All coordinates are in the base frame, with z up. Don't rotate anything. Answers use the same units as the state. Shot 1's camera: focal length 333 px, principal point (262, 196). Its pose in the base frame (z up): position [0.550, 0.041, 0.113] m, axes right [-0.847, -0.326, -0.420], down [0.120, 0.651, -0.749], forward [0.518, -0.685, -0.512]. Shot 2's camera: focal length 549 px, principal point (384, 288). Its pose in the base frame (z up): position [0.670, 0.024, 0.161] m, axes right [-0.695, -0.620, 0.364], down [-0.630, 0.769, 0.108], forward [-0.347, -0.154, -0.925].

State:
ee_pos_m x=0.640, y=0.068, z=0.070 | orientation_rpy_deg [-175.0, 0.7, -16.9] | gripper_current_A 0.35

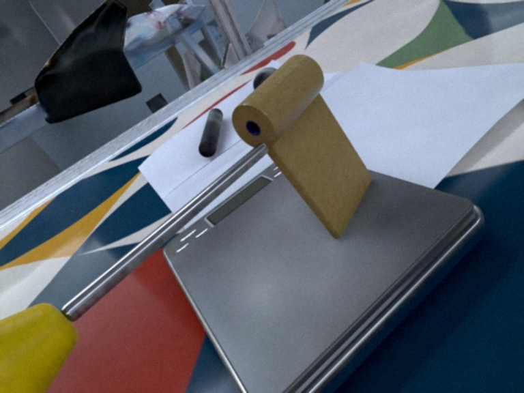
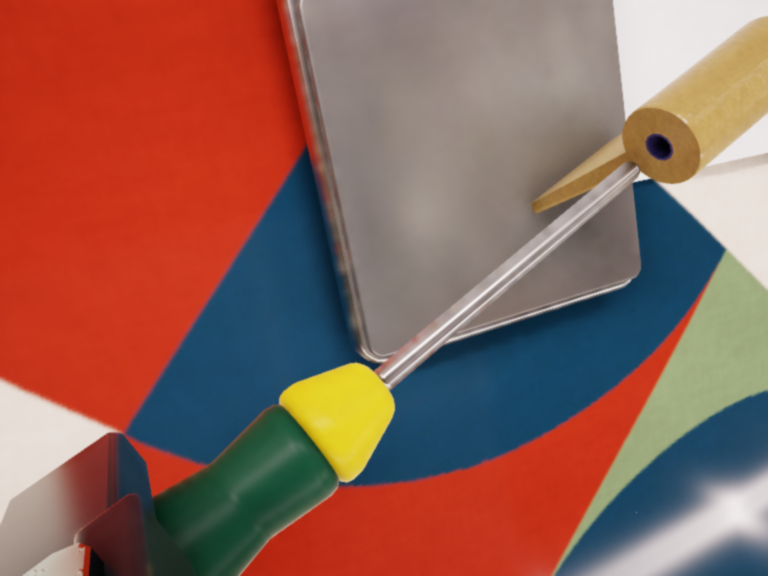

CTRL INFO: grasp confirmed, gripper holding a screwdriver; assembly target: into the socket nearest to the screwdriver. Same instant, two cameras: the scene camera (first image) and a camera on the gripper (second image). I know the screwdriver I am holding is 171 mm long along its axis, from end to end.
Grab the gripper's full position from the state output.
x=0.640, y=0.068, z=0.070
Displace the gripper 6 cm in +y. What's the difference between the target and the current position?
x=0.000, y=0.060, z=0.000
